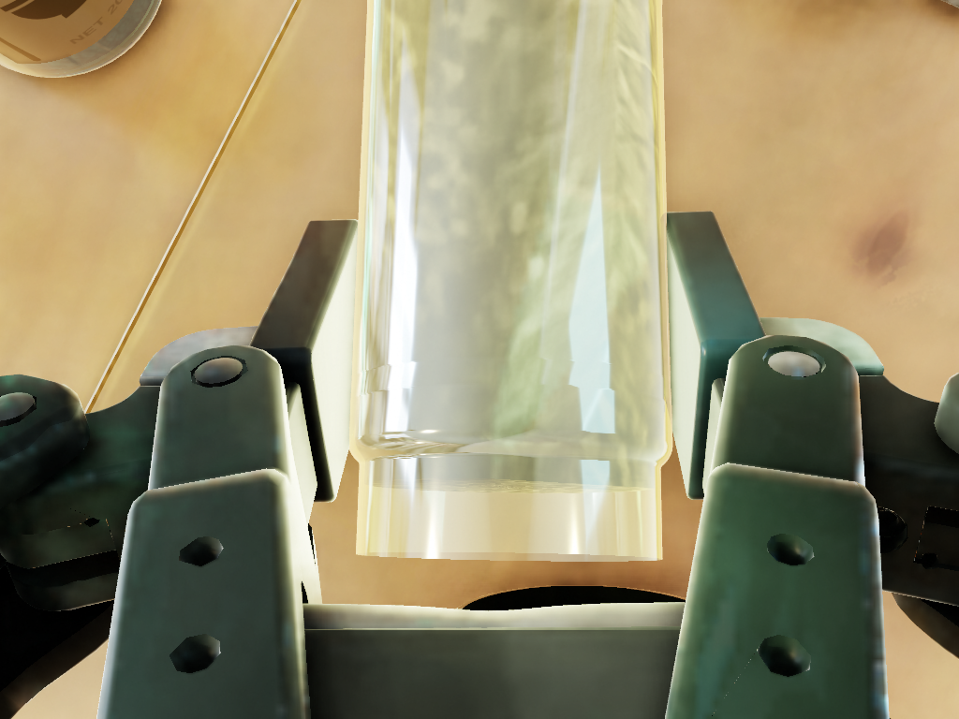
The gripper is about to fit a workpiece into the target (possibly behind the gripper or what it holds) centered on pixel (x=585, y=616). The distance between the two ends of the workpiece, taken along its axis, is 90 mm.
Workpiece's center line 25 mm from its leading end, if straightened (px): (506, 366)
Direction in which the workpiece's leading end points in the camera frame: [-0.02, 0.98, -0.18]

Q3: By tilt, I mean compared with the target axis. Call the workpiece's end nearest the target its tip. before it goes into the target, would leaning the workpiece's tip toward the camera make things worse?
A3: yes

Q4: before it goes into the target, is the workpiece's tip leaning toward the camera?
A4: yes
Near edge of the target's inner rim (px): (591, 657)
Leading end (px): (508, 556)

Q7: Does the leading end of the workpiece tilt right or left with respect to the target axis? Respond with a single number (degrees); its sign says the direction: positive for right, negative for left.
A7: -1
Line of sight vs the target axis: 75°

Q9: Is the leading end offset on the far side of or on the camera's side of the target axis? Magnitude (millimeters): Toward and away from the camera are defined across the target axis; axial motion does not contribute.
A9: 28 mm to the camera's side

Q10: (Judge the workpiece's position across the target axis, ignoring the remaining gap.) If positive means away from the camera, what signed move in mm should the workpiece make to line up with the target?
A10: +28 mm
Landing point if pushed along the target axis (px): (509, 672)
